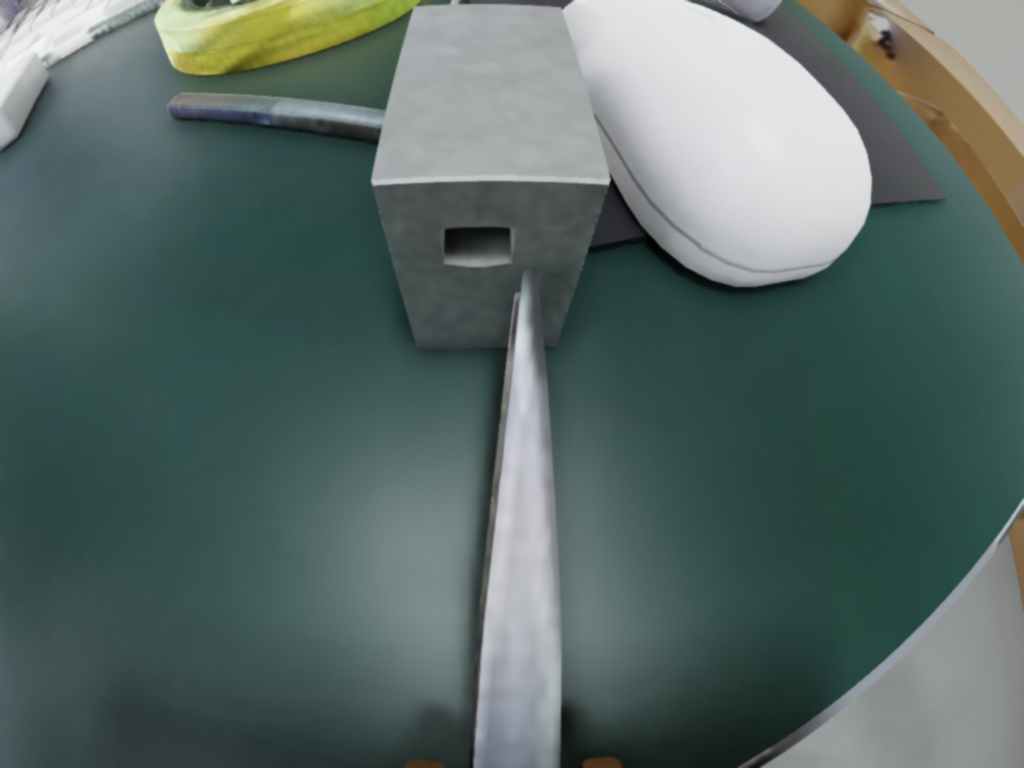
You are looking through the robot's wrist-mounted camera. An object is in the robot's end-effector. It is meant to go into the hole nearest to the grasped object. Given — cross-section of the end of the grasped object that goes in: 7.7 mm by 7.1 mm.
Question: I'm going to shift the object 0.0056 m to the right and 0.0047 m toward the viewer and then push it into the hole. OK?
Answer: Not yet. That move goes the wrong way. Tilt the object's back end 4 degrees to the right and 4 degrees toward the viewer, pivoting on its leading end. Roll it 6 degrees anticlockwise, as seen from its back end. Move the object 0.0056 m to the left and 0.0047 m toward the viewer. Then guide it straight in.
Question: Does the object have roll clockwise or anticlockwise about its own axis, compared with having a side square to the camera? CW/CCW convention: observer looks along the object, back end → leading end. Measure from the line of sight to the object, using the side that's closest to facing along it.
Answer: clockwise
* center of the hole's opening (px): (477, 248)
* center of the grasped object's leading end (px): (525, 283)
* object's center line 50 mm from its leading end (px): (515, 702)
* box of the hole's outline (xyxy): [439, 227, 515, 267]
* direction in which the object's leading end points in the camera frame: [0.03, -0.96, 0.28]
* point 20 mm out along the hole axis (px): (480, 409)
